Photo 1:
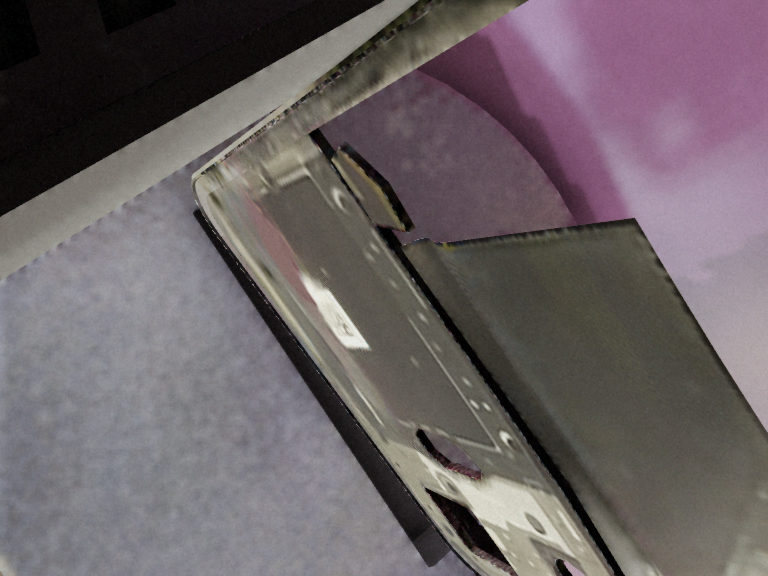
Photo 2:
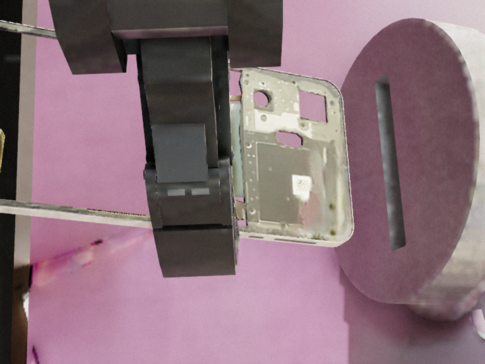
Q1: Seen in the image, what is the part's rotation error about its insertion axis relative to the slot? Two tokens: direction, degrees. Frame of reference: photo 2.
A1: anticlockwise 4
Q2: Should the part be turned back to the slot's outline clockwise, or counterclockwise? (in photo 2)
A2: clockwise
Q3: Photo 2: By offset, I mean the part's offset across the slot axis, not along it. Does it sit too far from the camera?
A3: No.
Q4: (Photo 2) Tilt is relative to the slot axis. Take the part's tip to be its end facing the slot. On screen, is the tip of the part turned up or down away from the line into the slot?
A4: down
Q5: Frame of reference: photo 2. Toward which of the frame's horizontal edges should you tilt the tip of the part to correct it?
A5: Toward the top edge
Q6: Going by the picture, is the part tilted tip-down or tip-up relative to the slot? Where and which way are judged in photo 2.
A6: tip-down
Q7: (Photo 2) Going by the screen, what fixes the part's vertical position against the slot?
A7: Bring it higher
